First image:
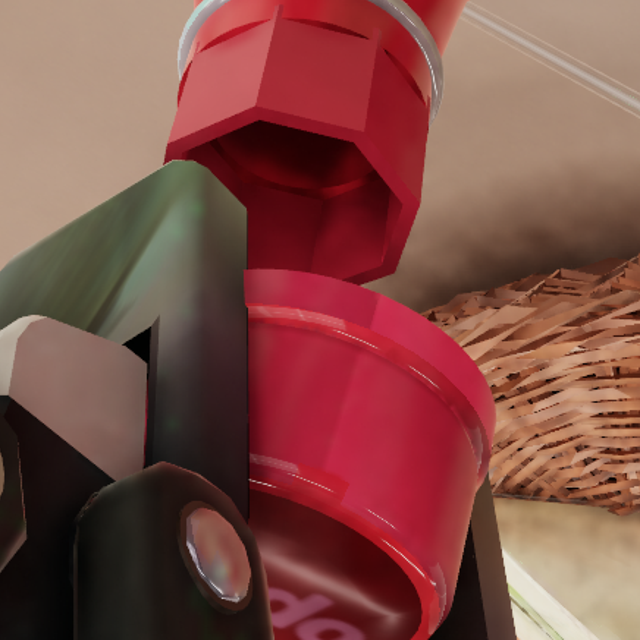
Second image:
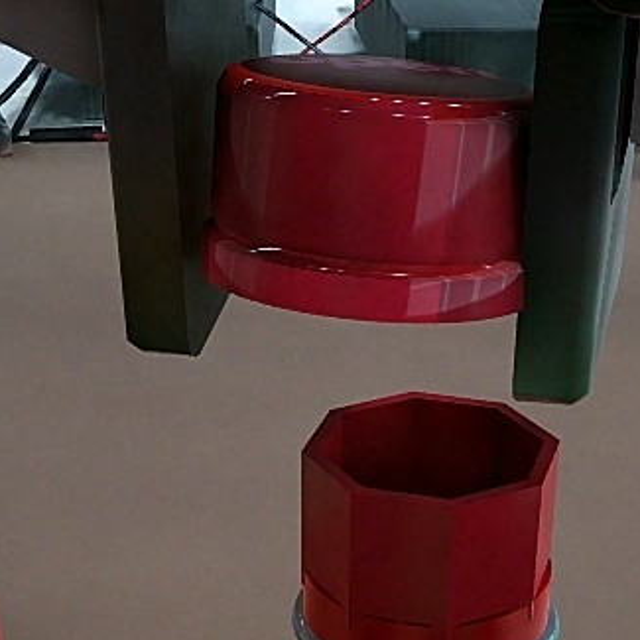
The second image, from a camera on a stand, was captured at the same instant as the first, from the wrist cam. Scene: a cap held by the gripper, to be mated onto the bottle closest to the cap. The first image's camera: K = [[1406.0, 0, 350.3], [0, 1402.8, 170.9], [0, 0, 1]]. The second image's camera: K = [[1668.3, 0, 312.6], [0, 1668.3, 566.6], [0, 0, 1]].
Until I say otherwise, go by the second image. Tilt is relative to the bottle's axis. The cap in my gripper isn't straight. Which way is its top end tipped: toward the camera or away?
Away from the camera.

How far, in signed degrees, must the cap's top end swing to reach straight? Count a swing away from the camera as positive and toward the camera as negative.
-7.8°

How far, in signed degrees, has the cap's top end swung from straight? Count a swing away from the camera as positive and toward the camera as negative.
+7.8°

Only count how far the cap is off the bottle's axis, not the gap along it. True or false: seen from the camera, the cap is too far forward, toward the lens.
True

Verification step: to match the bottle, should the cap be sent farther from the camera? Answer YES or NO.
YES

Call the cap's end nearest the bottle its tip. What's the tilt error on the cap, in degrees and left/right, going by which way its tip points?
4.0° left

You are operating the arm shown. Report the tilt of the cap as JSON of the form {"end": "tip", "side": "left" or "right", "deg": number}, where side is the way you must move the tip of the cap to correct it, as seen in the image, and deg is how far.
{"end": "tip", "side": "right", "deg": 4.0}

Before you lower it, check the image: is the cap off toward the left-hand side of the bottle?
Yes

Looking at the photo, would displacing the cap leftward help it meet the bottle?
No
